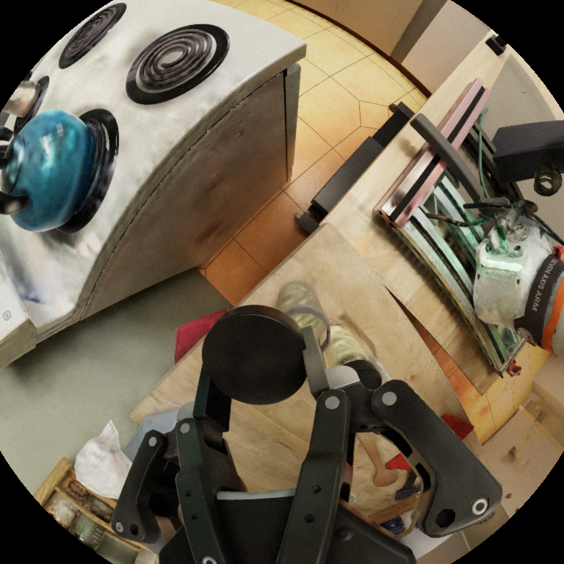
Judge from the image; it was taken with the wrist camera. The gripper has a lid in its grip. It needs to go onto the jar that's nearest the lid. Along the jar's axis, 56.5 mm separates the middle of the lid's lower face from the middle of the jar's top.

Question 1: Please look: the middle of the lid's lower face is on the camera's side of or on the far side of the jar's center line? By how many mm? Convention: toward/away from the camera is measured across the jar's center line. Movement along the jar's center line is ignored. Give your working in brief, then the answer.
Leading end at [257, 352], jar at [302, 338]
Gap along the axis ≈ 56.5 mm
Pushed straight on, it lands at [267, 312]
Its miss has a component of 24.3 px towards the camera
Scale that way ≈ 1.22 px/mm
Offset = 24.3 / 1.22 = 19.9 mm
Answer: Camera's side, 19.9 mm

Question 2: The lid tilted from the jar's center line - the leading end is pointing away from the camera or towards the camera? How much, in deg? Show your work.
If it were straight, the lid would be seen about 32° from end-on
It's seen about 30° from end-on
Its tail end leans 32 - 30 = 2° towards the camera, so its leading end points away from the camera
Answer: Away, 2 degrees
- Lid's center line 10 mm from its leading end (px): [254, 362]
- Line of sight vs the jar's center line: 27 degrees
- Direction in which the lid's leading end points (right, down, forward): [0.04, -0.20, 0.98]
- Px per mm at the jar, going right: 1.3
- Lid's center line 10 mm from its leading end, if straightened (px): [254, 362]
